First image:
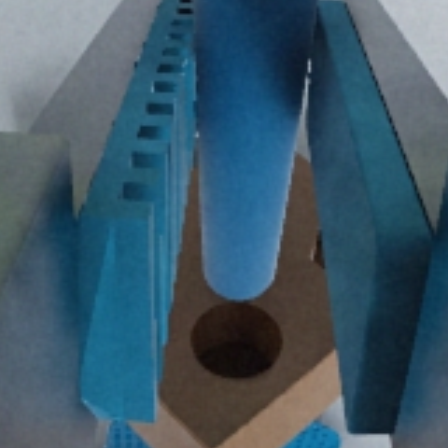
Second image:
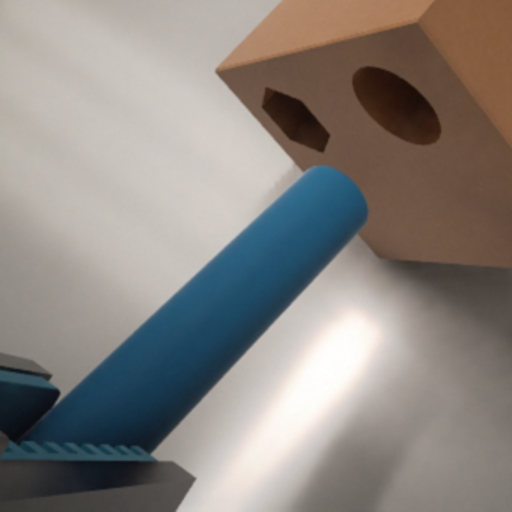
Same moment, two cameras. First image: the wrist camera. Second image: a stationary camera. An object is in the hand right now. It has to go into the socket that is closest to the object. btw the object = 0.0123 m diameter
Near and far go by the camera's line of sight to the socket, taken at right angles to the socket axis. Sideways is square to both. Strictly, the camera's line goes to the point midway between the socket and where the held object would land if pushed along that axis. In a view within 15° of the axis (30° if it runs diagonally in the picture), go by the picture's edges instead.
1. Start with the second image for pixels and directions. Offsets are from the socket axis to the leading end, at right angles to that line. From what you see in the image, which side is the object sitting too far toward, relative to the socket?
The right
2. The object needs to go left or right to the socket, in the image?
Left
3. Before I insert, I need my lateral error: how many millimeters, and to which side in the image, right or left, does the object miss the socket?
1.8 mm, right
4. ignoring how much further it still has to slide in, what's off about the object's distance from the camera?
it's too far
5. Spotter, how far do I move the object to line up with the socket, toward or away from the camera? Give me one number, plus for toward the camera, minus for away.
+3.7 mm
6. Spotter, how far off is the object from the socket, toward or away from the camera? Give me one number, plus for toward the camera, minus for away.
-3.7 mm
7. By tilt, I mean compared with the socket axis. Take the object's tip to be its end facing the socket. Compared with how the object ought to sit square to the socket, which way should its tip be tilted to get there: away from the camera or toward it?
Toward it
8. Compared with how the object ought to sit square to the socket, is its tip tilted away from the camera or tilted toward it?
Away from the camera
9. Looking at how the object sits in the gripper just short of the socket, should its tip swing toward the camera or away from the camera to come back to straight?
Its tip should swing 14° toward the camera.
